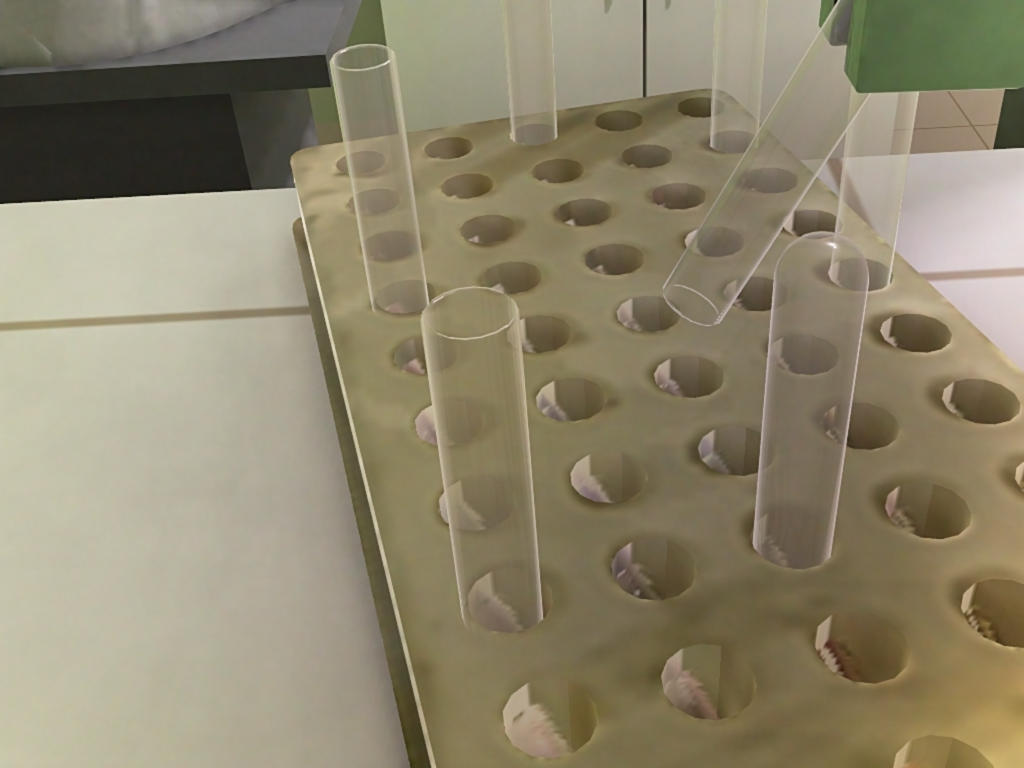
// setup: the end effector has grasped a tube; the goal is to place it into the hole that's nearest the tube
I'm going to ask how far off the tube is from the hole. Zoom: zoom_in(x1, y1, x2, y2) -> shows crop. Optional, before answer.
zoom_in(530, 80, 880, 430)
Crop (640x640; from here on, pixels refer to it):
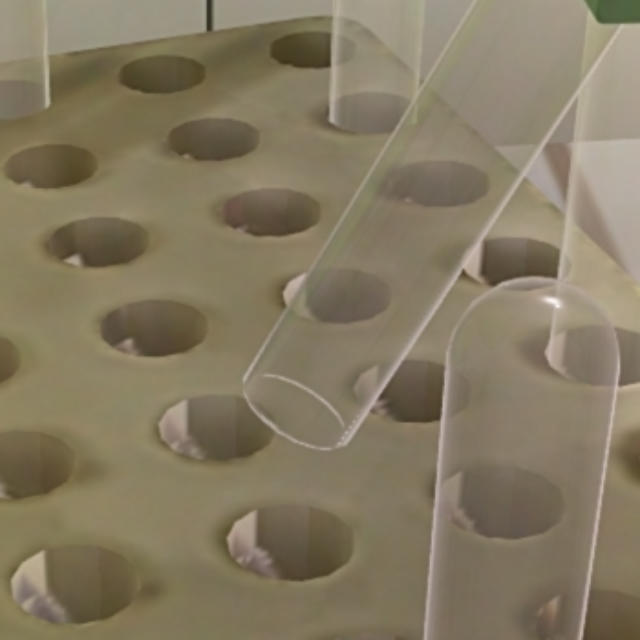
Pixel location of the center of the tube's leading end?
(294, 412)
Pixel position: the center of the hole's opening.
(291, 541)
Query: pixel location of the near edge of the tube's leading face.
(295, 444)
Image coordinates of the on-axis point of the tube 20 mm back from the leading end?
(406, 236)
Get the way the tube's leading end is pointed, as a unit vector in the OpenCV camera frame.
[-0.40, 0.73, 0.56]
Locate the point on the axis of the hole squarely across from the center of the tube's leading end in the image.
(295, 415)
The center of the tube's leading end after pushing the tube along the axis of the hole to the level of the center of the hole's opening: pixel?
(290, 538)
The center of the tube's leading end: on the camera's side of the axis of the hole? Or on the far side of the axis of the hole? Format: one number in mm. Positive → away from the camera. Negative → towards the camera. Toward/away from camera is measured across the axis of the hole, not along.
+0.5
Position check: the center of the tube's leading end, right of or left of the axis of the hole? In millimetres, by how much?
0.1 mm left
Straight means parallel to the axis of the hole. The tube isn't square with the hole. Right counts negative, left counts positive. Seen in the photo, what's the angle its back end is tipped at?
-27°
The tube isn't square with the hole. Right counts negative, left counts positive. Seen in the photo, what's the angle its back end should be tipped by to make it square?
27°
